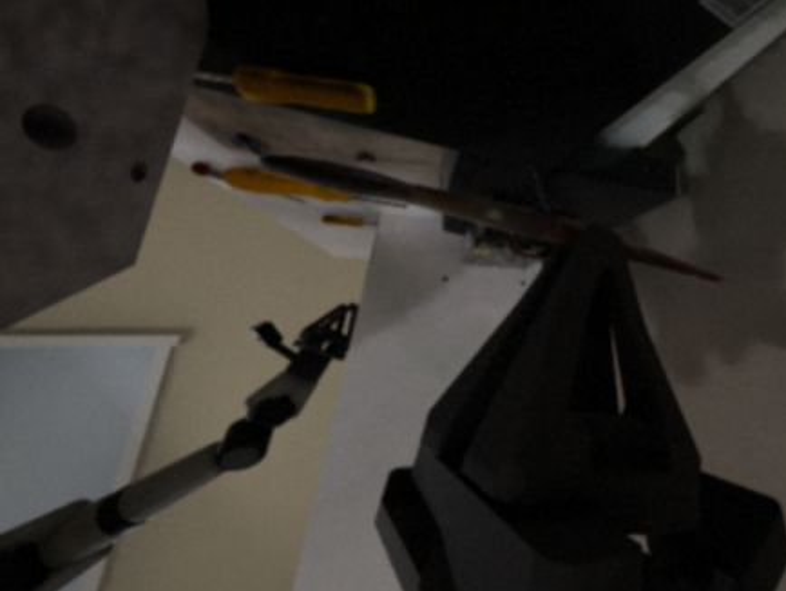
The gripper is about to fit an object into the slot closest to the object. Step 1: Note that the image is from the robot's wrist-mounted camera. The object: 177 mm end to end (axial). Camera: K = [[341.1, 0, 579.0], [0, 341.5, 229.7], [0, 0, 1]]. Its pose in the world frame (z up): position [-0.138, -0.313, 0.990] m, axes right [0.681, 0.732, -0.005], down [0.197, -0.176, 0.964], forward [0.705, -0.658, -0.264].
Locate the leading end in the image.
(259, 158)
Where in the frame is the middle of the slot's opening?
(53, 128)
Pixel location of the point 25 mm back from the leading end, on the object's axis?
(391, 192)
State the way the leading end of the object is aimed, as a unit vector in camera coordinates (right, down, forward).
[-0.78, -0.22, -0.59]
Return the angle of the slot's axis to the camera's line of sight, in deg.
77
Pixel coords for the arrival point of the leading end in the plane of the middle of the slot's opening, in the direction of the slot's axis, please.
(66, 109)
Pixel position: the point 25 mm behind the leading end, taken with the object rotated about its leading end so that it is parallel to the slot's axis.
(388, 191)
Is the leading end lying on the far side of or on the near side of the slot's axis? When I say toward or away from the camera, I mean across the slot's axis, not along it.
far side
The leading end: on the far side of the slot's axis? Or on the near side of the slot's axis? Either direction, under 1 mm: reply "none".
far side
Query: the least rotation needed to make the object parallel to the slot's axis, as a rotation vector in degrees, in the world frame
[0, 3, -9]
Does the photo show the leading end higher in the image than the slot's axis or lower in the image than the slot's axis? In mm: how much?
3.5 mm higher
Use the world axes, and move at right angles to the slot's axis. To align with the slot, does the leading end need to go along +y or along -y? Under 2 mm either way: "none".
none
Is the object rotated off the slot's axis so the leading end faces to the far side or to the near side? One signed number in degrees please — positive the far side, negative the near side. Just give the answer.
9
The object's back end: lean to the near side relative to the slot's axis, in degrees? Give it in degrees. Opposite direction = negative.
9
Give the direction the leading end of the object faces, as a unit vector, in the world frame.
[-0.99, -0.15, -0.05]
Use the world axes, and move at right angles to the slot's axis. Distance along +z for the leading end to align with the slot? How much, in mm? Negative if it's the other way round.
4.1
